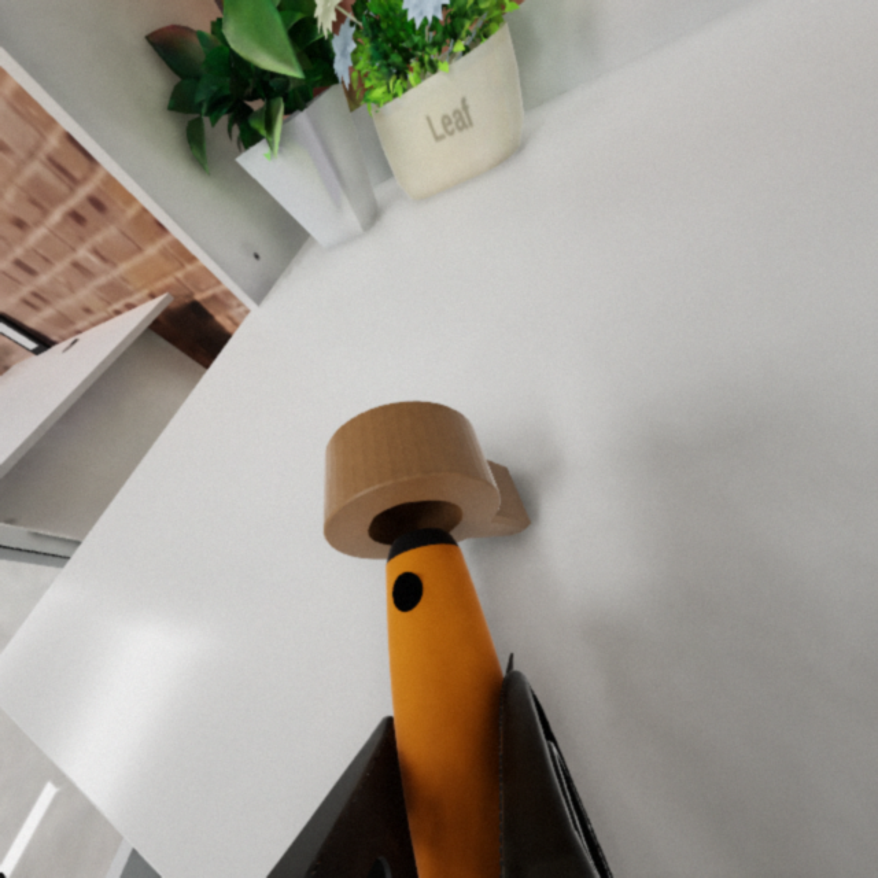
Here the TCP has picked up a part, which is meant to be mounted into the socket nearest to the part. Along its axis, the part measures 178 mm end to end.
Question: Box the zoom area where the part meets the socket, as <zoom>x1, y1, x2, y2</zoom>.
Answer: <zoom>180, 388, 670, 878</zoom>
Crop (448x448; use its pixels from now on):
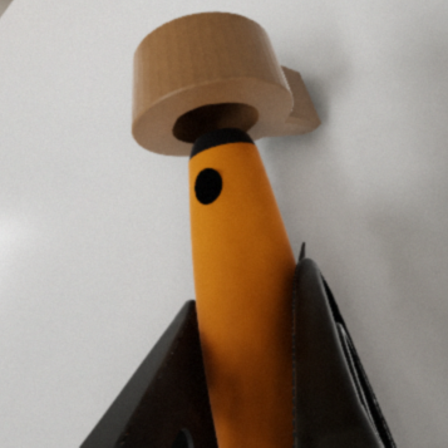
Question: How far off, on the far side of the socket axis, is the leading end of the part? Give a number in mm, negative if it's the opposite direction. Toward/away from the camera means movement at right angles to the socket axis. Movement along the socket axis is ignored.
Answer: 7.4
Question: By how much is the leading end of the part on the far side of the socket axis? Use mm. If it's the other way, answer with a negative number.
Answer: 7.4
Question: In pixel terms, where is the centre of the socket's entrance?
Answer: [216, 125]
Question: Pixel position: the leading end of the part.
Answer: [220, 138]
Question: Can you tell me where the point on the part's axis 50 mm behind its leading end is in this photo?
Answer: [260, 352]
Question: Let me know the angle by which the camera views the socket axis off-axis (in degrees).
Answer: 66 deg
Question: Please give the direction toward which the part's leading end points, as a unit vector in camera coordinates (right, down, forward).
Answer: [-0.22, -0.76, 0.61]
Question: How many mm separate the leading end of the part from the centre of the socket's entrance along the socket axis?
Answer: 1.5 mm
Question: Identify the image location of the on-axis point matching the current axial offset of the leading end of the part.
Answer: [217, 129]
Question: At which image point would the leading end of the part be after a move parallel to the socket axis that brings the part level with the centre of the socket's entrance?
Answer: [219, 134]
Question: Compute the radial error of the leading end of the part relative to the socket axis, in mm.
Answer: 7.4 mm
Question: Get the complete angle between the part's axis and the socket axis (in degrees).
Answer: 0 deg
